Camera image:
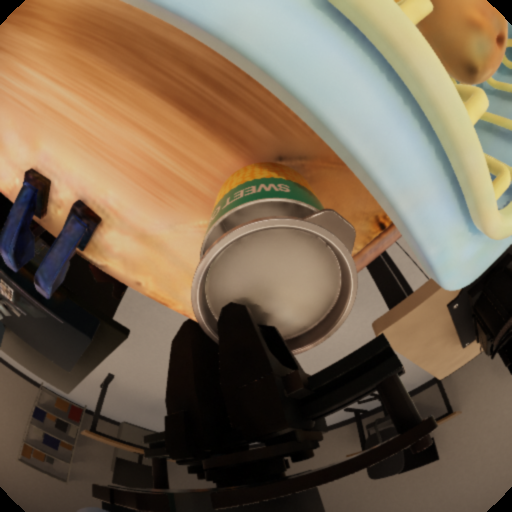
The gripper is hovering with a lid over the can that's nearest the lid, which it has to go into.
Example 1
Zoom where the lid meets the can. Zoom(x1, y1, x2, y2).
zoom(190, 170, 410, 390)
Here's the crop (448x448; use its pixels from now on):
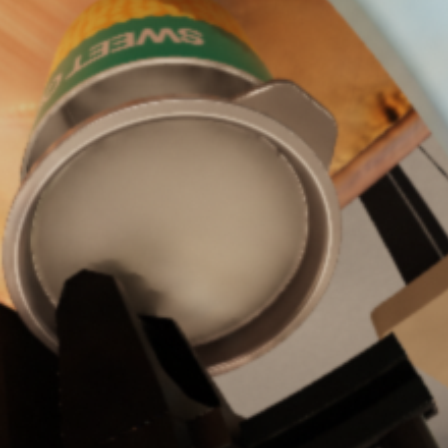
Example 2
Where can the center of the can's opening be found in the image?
x=168, y=197
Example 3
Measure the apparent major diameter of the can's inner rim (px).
281 px
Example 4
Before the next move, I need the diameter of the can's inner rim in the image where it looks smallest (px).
224 px
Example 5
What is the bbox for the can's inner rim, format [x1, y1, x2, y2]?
[25, 64, 306, 288]
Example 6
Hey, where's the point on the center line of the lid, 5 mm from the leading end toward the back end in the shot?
x=175, y=258
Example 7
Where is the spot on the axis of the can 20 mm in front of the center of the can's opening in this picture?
x=177, y=270
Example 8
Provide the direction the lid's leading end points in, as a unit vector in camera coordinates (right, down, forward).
[-0.06, -0.42, 0.91]
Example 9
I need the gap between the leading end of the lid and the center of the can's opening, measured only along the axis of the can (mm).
9.7 mm
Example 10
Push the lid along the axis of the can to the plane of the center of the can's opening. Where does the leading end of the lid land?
x=168, y=211
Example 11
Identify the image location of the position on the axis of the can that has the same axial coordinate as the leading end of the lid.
x=172, y=229
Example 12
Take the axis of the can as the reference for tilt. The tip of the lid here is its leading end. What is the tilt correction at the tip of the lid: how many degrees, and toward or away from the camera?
11.4° toward the camera
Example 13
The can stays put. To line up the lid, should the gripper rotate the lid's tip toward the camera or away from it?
Rotate the tip 11.4° toward the camera.
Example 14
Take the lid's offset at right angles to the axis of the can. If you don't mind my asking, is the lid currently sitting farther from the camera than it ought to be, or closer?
farther
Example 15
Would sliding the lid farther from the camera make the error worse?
Yes
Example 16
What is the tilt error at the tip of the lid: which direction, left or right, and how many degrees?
Left, 3.6°
